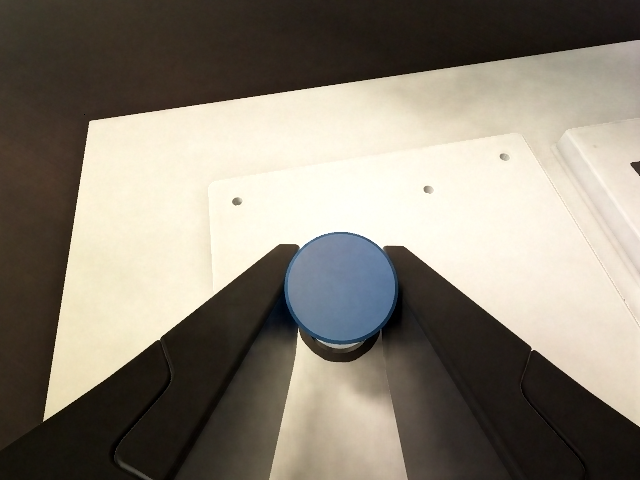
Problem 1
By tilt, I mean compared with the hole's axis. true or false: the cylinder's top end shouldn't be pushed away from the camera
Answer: false
